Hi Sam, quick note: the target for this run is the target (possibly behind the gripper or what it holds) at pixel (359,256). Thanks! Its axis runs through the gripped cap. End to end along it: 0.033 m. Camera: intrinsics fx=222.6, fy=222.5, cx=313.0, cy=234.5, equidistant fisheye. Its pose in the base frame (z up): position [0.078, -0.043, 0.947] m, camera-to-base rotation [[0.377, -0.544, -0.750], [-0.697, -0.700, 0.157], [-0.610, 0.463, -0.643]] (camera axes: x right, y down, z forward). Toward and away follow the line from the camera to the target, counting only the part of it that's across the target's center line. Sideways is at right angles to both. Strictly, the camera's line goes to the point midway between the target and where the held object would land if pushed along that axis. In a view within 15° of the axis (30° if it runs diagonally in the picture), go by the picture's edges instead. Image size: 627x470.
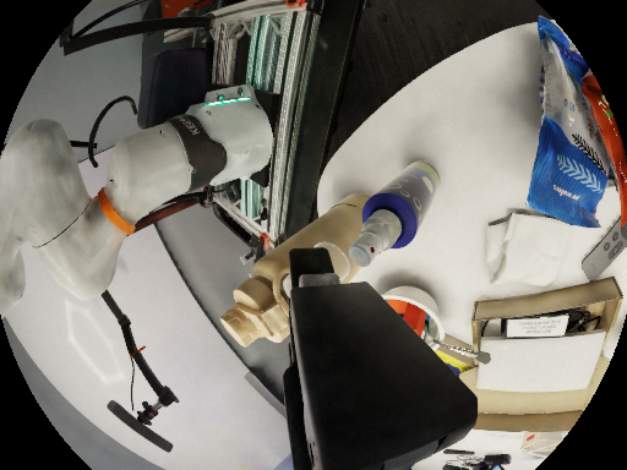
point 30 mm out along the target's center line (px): (333, 284)
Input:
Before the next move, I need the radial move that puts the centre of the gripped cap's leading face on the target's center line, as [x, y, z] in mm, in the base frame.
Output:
[3.2, -10.9, 0.0]
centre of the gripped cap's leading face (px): (331, 261)
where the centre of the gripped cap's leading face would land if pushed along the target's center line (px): (345, 247)
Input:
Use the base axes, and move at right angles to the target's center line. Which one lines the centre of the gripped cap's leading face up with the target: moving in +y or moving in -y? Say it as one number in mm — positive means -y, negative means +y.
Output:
+10.9
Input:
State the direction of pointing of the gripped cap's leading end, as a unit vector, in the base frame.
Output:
[0.00, 0.01, -1.00]
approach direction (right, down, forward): [0.61, -0.46, 0.64]
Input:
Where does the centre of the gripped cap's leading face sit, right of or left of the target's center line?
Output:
left
